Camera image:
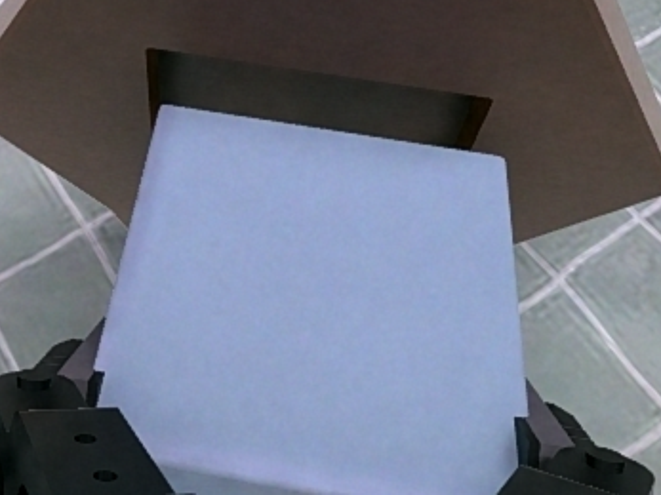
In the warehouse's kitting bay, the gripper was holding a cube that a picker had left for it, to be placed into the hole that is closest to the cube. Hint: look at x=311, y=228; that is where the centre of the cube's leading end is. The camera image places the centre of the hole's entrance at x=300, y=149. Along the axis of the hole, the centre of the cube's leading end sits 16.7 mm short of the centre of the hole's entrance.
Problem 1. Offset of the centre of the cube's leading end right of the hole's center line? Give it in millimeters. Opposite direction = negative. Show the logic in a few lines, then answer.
Leading end at x=311, y=228, hole at x=300, y=149
Gap along the axis ≈ 16.7 mm
Pushed straight in, it lands at x=318, y=159
Its miss has a component of 18.8 px right
Scale that way ≈ 4.43 px/mm
Offset = 18.8 / 4.43 = 4.2 mm
Answer: 4.2

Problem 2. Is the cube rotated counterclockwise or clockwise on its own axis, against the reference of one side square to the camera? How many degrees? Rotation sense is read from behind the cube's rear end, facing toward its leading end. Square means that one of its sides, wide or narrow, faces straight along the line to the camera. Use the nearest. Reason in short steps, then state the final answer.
Across its leading end, its midline runs from x=153, y=209 to x=476, y=248
Square to the camera, that would run from x=153, y=209 to x=476, y=248
So it's rolled about 0°
Answer: 0°

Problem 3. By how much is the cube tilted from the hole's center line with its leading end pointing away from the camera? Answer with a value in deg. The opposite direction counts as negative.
14

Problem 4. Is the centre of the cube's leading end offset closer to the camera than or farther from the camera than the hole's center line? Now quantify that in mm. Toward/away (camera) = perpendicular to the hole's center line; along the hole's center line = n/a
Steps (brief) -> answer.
Leading end at x=311, y=228, hole at x=300, y=149
Gap along the axis ≈ 16.7 mm
Pushed straight in, it lands at x=318, y=159
Its miss has a component of 8.6 px farther from the camera
Scale that way ≈ 1.93 px/mm
Offset = 8.6 / 1.93 = 4.5 mm
Answer: 4.5 mm farther
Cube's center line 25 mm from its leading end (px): x=301, y=331
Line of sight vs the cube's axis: 55°
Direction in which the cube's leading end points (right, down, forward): [0.16, -0.68, 0.72]
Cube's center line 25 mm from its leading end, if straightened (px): x=301, y=343
